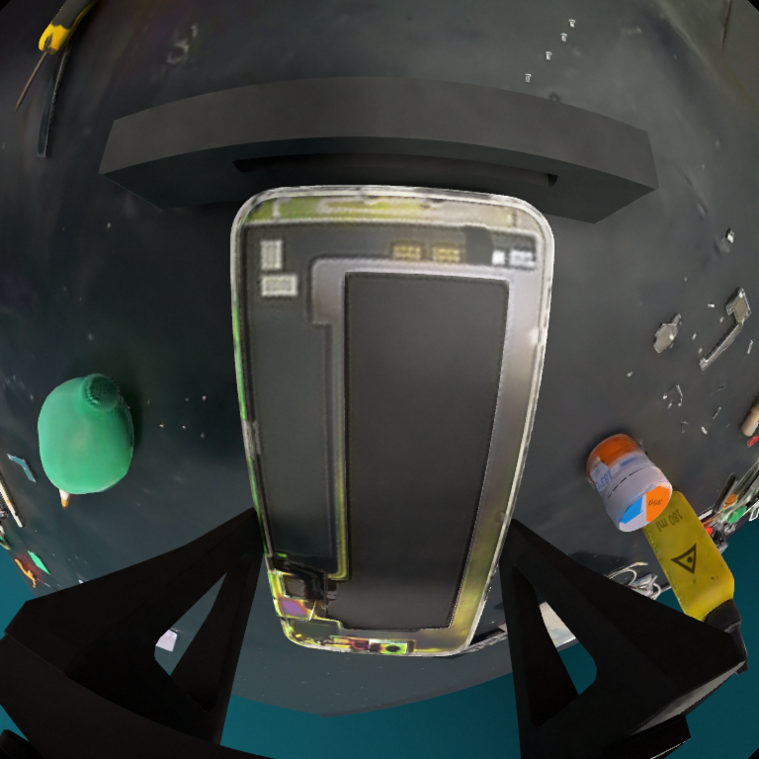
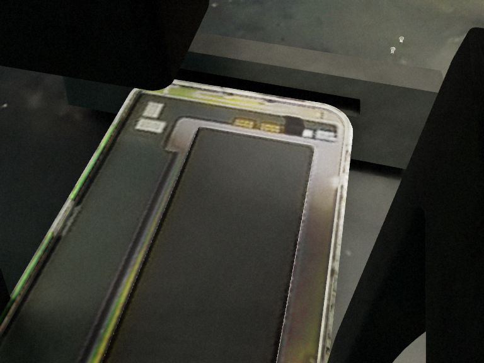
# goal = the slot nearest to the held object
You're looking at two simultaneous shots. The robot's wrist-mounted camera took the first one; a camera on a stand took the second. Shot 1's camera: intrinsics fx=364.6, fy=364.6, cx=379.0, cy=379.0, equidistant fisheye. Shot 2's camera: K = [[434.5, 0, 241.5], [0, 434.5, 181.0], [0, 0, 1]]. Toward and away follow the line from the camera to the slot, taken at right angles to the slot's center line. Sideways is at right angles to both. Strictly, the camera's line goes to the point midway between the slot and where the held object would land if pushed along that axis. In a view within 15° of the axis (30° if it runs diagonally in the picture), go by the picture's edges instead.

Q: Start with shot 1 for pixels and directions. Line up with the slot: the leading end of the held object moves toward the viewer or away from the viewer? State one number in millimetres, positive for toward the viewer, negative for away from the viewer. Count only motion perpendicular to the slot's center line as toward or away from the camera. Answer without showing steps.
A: -3.0

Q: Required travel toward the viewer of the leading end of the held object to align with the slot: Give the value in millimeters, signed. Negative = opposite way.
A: -3.0

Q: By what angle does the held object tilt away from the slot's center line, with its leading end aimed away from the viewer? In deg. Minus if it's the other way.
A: -13

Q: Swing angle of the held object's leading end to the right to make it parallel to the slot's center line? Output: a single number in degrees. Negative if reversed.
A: 0
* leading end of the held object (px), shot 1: [396, 184]
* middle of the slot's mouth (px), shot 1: [397, 161]
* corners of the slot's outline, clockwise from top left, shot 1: [231, 160], [562, 176], [551, 187], [241, 172]
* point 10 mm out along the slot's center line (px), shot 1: [395, 197]
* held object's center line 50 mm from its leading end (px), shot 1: [386, 397]
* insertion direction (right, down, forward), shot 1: [0.05, -1.00, -0.08]
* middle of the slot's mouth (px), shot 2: [250, 89]
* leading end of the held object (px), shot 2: [246, 91]
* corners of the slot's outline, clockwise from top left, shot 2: [147, 62], [363, 99], [358, 117], [148, 79]
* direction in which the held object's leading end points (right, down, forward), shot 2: [0.24, -0.76, 0.60]
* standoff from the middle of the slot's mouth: 7.9 mm
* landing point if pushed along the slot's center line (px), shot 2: [251, 82]
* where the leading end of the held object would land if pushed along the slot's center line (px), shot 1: [397, 155]

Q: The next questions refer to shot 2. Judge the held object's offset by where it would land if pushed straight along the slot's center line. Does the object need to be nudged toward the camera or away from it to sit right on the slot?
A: Away from it

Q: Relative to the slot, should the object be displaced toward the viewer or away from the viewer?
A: Away from the viewer
